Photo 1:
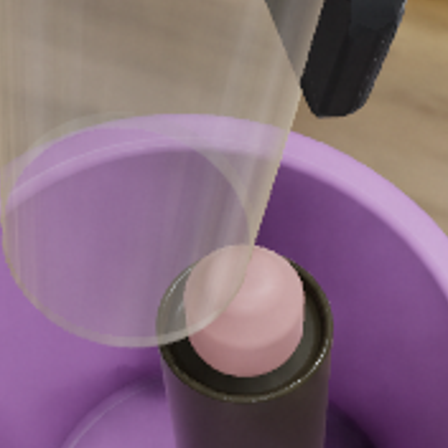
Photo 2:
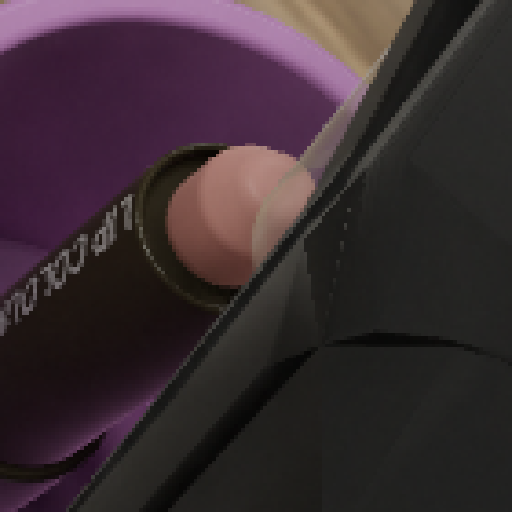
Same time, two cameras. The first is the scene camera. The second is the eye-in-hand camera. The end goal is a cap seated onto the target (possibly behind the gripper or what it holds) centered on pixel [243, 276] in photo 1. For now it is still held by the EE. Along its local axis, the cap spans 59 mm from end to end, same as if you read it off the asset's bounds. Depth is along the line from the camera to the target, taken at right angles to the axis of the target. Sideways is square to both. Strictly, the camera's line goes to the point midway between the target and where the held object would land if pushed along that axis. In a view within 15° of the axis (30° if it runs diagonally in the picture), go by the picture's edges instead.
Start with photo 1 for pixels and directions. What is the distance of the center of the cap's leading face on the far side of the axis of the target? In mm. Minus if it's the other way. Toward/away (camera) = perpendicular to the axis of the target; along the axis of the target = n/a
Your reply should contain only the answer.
+3.4

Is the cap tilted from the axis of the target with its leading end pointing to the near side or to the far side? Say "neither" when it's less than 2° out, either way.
far side

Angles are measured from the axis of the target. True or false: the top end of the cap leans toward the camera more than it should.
True

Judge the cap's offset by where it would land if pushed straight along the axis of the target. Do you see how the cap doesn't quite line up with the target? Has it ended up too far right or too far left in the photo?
It's ended up too far left.

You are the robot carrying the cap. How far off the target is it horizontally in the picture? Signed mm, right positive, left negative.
-9.0 mm

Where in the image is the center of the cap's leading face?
(129, 236)

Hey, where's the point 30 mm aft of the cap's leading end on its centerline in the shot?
(144, 71)

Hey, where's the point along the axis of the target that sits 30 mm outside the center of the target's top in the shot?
(229, 79)

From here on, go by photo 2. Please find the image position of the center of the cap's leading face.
(371, 271)

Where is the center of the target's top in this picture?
(283, 184)

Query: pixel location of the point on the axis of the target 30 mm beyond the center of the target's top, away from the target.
(485, 32)

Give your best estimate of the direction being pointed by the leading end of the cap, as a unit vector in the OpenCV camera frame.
[-0.51, 0.54, 0.67]

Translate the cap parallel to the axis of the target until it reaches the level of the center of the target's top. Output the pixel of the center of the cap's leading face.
(360, 278)

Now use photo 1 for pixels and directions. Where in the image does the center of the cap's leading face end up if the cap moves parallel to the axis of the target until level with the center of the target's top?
(131, 246)
